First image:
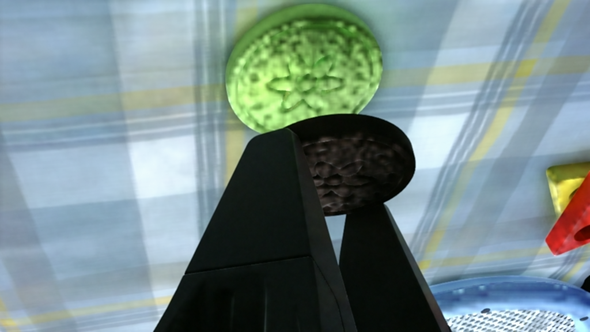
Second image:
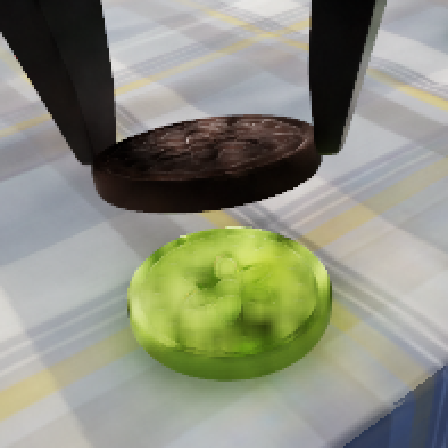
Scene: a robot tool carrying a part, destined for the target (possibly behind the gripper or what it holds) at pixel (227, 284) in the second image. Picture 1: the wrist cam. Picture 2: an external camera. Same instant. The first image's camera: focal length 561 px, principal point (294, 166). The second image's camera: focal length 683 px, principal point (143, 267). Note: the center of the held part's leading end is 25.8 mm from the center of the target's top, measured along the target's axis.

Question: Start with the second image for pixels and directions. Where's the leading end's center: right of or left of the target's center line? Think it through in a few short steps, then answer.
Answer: Leading end at (205, 175), target at (227, 284)
Gap along the axis ≈ 25.8 mm
Pushed straight on, it lands at (212, 278)
Its miss has a component of 14.3 px left
Scale that way ≈ 4.67 px/mm
Offset = 14.3 / 4.67 = 3.1 mm
So: left
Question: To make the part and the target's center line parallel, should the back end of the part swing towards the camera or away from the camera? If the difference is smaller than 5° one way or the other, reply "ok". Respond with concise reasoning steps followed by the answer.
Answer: If it were straight, the part would be seen about 59° from end-on
It's seen about 71° from end-on
Its back end leans 71 - 59 = 12° away from the camera, so its leading end points towards the camera
So: towards
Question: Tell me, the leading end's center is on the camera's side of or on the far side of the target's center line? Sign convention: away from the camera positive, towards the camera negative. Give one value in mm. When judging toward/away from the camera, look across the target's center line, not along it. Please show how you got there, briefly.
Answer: The second image: leading end at (205, 175), target at (227, 284)
The first image: leading end at (331, 160), target at (307, 84)
Let g be the gap along the axis, d the offset away from the second image's camera, and s the offset to the right in the second image
s ≈ -3.1 mm
In the second image it looks 21.2 mm out along the axis: 0.77 g + 0.64 d + 0.01 s = 21.2
In the first image it looks 0.0 mm across the axis (right is positive): -0.81 d - 0.59 s = 0.0
Solving: g = 25.7 mm, d = 2.3 mm
So: 2.3
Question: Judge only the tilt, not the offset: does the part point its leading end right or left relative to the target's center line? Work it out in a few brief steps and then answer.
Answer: Leading end at (205, 175)
10 mm back along its center line: (198, 124)
If it were straight, that would be at (202, 128)
The difference has a component of 4.1 px left
At about 5.4 px/mm, that's 4.1 / 5.4 = 0.8 mm
Its back end leans asin(0.8 / 10) = 5° that way, so its leading end points right
So: right
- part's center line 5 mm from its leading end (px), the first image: (334, 177)
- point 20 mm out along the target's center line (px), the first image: (323, 134)
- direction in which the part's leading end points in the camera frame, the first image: [-0.12, -0.86, 0.49]
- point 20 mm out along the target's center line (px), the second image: (223, 206)
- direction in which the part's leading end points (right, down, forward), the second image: [0.17, 0.89, 0.43]
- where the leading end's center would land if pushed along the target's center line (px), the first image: (310, 94)
